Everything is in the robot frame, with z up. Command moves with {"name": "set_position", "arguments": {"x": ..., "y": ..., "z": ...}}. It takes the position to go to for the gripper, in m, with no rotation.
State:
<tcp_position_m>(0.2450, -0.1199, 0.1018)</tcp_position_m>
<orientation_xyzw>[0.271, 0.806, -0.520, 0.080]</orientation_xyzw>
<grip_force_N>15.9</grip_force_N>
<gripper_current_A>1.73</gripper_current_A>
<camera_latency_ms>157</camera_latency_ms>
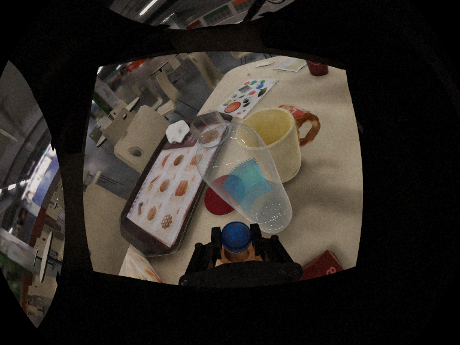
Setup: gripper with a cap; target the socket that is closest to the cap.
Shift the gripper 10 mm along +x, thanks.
{"name": "set_position", "arguments": {"x": 0.2550, "y": -0.1199, "z": 0.1018}}
